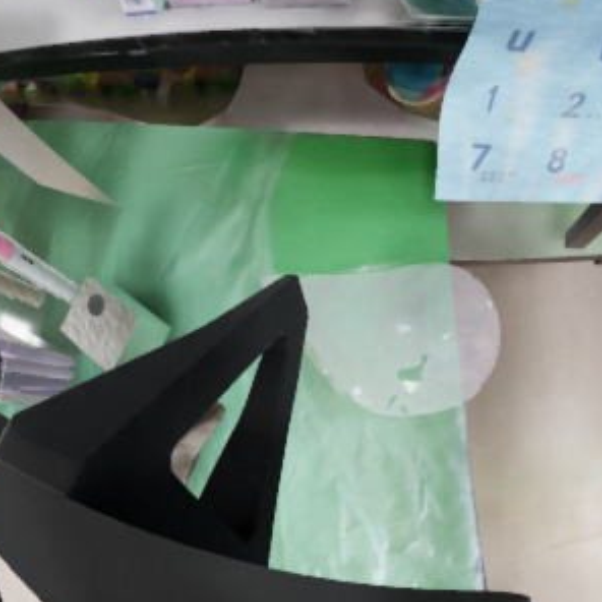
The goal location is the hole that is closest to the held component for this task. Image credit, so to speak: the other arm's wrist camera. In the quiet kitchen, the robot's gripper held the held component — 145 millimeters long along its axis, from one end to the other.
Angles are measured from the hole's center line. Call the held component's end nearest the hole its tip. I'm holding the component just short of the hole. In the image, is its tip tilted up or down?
Down

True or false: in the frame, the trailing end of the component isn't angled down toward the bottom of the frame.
True

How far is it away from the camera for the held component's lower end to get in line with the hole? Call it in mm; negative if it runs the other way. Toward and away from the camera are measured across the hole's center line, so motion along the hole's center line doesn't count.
-0.6

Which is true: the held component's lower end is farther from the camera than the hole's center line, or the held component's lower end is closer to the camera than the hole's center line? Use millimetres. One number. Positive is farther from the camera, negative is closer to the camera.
0.6

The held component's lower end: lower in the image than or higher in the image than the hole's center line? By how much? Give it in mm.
1.7 mm higher

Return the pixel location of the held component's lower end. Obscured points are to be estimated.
(72, 293)

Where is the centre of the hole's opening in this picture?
(96, 305)

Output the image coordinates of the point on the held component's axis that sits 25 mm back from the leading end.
(54, 282)

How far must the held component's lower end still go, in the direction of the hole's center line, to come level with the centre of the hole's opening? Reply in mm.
Can't tell exactly from this far: roughly 0 to 42 mm. A closer look would settle it.

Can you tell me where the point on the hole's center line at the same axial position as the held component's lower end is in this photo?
(72, 296)

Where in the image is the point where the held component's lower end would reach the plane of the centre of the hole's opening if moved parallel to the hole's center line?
(96, 302)
